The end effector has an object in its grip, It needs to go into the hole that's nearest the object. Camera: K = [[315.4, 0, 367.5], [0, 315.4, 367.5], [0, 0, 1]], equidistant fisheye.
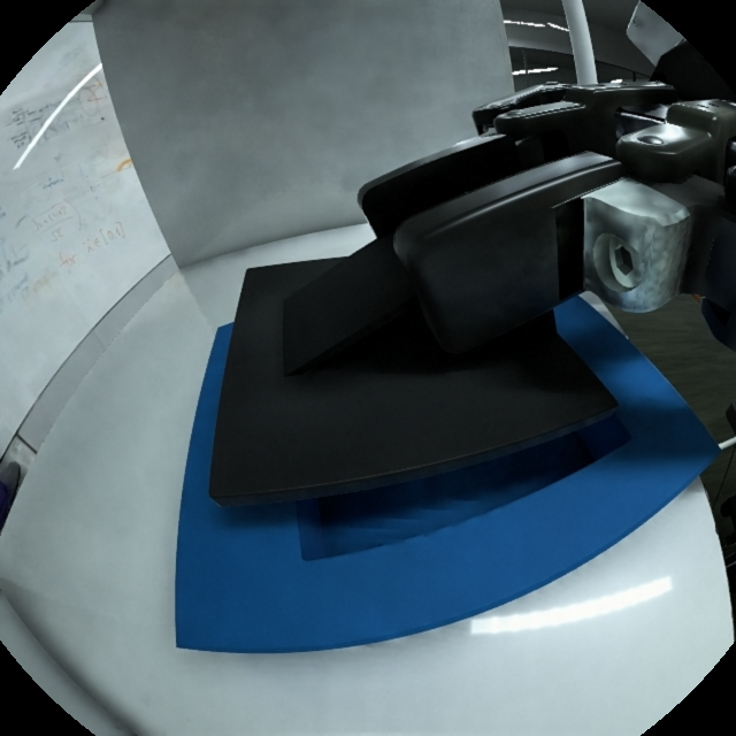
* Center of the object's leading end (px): [396, 332]
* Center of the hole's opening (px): [433, 376]
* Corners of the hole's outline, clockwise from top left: [287, 333], [492, 280], [633, 438], [302, 562]
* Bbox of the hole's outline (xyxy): [287, 280, 633, 562]
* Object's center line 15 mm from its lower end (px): [399, 267]
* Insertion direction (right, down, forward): [0.18, 0.71, 0.68]
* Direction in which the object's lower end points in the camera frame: [0.00, 0.72, 0.69]
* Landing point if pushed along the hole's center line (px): [402, 374]
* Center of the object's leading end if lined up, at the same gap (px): [431, 334]
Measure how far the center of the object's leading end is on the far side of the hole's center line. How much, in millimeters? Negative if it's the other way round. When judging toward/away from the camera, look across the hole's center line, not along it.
+2
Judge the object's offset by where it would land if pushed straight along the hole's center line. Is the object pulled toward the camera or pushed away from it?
pushed
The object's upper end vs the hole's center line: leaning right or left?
Right
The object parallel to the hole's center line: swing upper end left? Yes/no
Yes
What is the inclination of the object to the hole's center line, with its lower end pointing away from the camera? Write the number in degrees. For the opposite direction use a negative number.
-1
